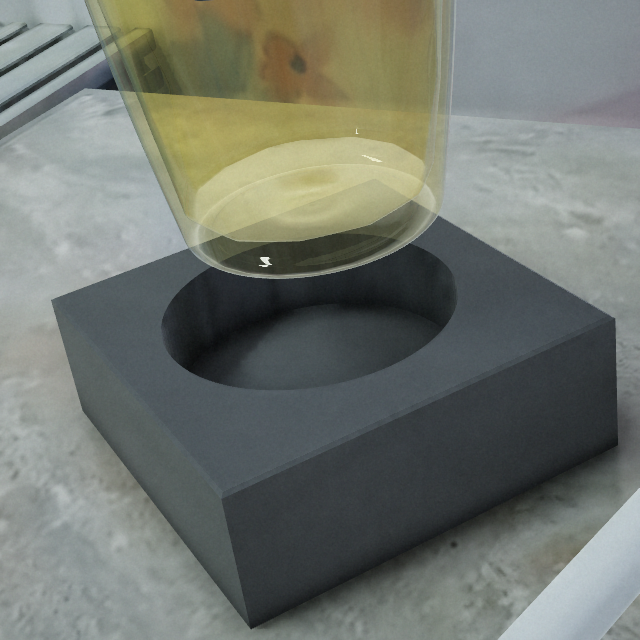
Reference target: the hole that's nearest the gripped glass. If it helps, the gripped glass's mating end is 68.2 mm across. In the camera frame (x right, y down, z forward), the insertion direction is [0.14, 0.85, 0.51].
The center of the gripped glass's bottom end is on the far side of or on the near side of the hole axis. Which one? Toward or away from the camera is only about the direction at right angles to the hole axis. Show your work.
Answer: Leading end at (313, 216), hole at (308, 304)
Gap along the axis ≈ 16.2 mm
Pushed straight in, it lands at (323, 276)
Its miss has a component of 25.7 px to the far side
Scale that way ≈ 2.08 px/mm
Offset = 25.7 / 2.08 = 12.4 mm
Final answer: far side
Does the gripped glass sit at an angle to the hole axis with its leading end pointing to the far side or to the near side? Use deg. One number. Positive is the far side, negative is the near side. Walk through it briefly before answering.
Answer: Leading end at (313, 216)
30 mm back along its center line: (293, 96)
If it were straight, that would be at (295, 96)
The difference has a component of 0.1 px to the near side
At about 1.62 px/mm, that's 0.1 / 1.62 = 0.1 mm
Its top leans asin(0.1 / 30) = 0° that way
Final answer: 0
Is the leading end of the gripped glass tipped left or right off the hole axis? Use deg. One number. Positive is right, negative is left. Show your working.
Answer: Leading end at (313, 216)
30 mm back along its center line: (293, 96)
If it were straight, that would be at (295, 96)
The difference has a component of 1.9 px left
At about 4.49 px/mm, that's 1.9 / 4.49 = 0.4 mm
Its top leans asin(0.4 / 30) = 1° that way, so its leading end points right
Final answer: 1
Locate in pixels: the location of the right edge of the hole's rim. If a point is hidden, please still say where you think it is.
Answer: (455, 280)
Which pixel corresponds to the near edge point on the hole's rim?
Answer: (320, 386)
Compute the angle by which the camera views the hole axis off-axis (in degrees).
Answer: 60
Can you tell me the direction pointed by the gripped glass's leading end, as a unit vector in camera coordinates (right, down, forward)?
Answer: [0.15, 0.84, 0.51]
